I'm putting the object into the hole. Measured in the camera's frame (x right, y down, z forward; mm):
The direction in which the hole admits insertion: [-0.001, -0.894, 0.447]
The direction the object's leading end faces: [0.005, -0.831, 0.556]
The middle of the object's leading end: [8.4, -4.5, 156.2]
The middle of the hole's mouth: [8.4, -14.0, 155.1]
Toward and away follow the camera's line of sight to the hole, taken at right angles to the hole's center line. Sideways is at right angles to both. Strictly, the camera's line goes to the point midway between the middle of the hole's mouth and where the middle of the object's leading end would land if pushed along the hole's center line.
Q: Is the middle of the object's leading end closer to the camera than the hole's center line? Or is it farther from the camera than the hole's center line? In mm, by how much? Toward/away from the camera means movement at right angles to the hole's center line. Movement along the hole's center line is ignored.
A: 5.2 mm farther
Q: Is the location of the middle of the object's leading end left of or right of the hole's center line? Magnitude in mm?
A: 0.3 mm left
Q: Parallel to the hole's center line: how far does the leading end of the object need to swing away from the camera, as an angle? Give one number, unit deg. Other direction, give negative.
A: -7.2
